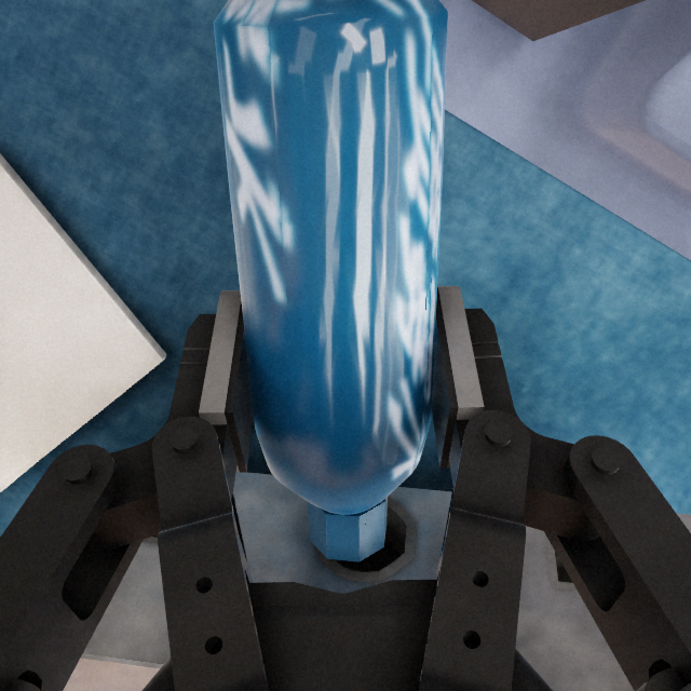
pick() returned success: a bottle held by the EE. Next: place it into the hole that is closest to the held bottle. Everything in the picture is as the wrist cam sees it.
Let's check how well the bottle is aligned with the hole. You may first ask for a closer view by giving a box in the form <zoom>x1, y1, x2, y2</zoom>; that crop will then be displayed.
<zoom>180, 340, 510, 670</zoom>
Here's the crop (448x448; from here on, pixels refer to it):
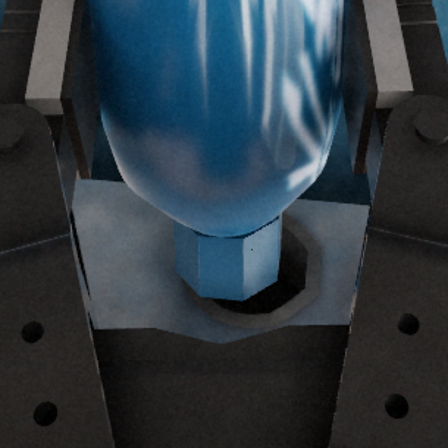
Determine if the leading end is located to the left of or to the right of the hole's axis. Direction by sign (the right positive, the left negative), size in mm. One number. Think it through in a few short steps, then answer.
Leading end at x=228, y=260, hole at x=252, y=263
Gap along the axis ≈ 1.8 mm
Pushed straight in, it lands at x=229, y=266
Its miss has a component of 23.3 px to the left
Scale that way ≈ 4.97 px/mm
Offset = 23.3 / 4.97 = 4.7 mm
Answer: -4.7
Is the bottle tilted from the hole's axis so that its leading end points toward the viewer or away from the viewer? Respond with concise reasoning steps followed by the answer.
If it were straight, the bottle would be seen about 36° from end-on
It's seen about 45° from end-on
Its back end leans 45 - 36 = 9° away from the viewer, so its leading end points toward the viewer
Answer: Toward
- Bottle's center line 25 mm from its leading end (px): x=225, y=162
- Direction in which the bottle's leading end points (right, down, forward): [0.02, 0.87, 0.49]
